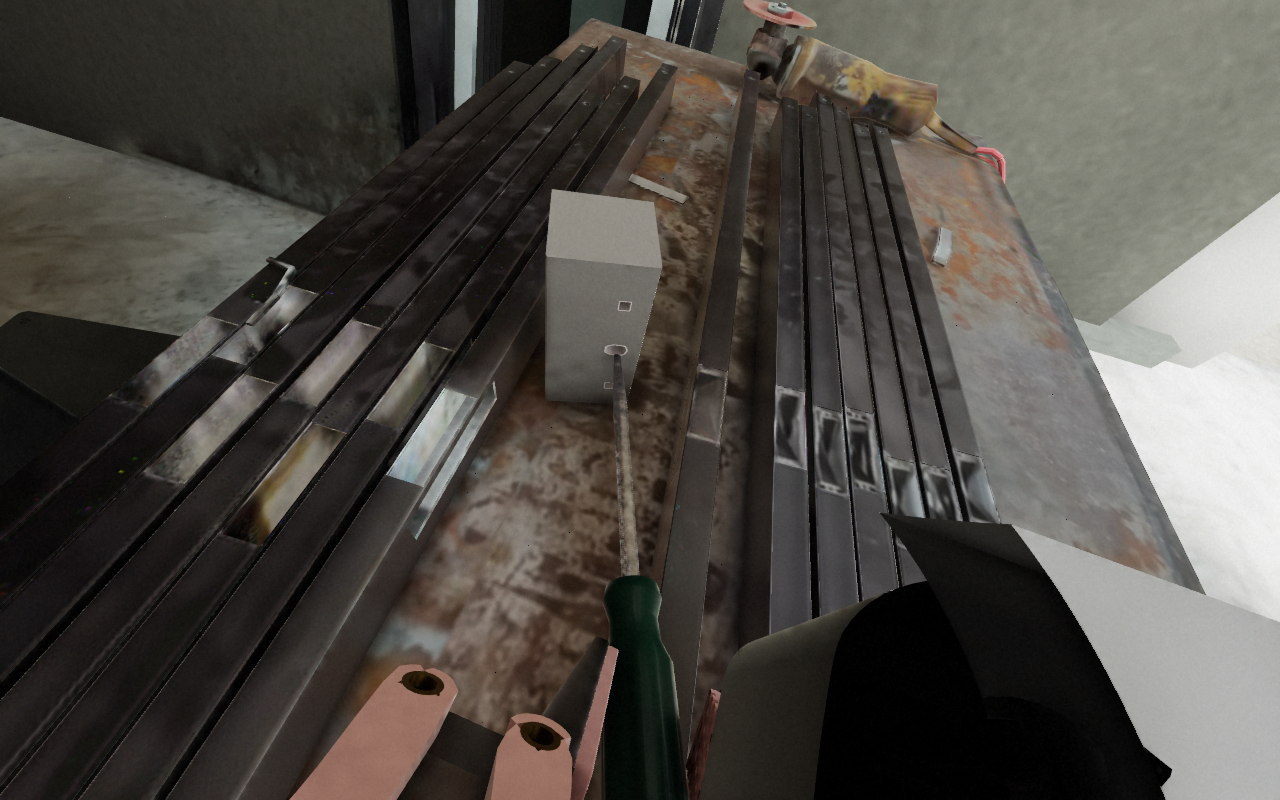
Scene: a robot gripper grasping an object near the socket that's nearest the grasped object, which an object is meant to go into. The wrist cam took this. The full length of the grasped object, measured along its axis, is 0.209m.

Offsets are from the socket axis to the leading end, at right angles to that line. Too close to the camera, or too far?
Too far.

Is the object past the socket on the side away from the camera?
Yes

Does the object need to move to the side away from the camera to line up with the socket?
No

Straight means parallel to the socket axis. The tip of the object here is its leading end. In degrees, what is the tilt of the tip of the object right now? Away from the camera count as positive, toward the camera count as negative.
+13°

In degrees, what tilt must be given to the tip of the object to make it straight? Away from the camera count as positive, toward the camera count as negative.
-13°
